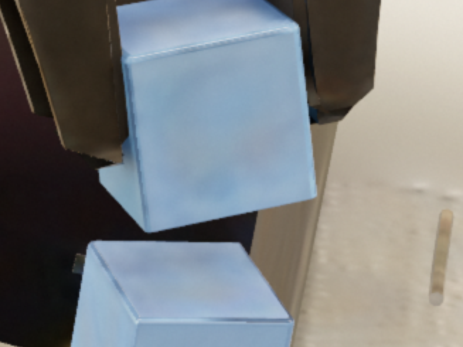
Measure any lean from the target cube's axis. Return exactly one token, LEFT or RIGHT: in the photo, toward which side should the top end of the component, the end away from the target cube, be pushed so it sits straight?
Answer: RIGHT

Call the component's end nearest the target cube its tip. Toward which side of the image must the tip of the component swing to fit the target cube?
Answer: Left

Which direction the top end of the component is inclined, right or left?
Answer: It is inclined to the left.

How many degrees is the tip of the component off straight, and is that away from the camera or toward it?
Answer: 3°, toward the camera

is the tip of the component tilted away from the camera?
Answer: no
